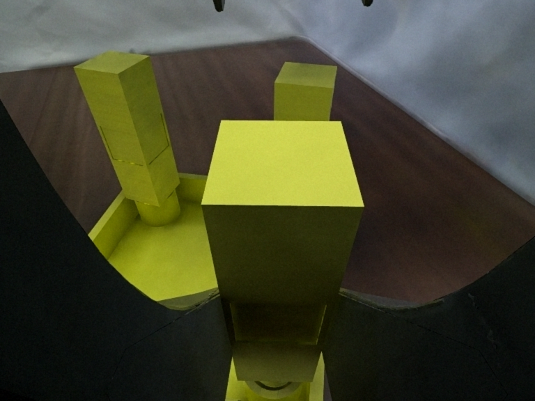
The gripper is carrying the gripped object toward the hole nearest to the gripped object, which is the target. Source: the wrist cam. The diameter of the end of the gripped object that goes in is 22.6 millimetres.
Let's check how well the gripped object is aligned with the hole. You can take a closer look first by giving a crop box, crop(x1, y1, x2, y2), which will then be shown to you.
crop(210, 221, 390, 401)
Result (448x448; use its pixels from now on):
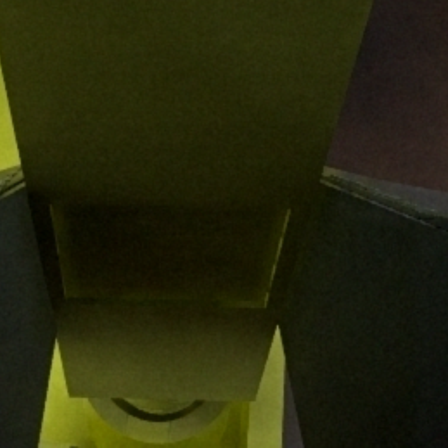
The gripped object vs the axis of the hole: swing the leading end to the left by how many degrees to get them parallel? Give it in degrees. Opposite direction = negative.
0.1
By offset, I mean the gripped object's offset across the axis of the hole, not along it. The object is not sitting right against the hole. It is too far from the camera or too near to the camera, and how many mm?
Too near to the camera, by 1.7 mm.
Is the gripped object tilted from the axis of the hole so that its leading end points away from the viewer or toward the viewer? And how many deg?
1.3° away
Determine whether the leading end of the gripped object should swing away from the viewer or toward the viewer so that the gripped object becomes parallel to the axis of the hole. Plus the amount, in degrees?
1.3° toward
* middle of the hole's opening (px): (157, 352)
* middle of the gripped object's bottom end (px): (161, 357)
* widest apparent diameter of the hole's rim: 132 px
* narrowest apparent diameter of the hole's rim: 123 px
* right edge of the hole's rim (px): (220, 356)
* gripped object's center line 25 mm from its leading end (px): (162, 304)
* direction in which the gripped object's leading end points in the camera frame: [0.00, 0.72, 0.70]
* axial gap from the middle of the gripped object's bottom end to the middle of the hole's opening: 2.6 mm
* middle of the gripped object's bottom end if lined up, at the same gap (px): (157, 347)
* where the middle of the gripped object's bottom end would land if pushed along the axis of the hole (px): (160, 362)
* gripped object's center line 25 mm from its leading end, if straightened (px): (163, 301)
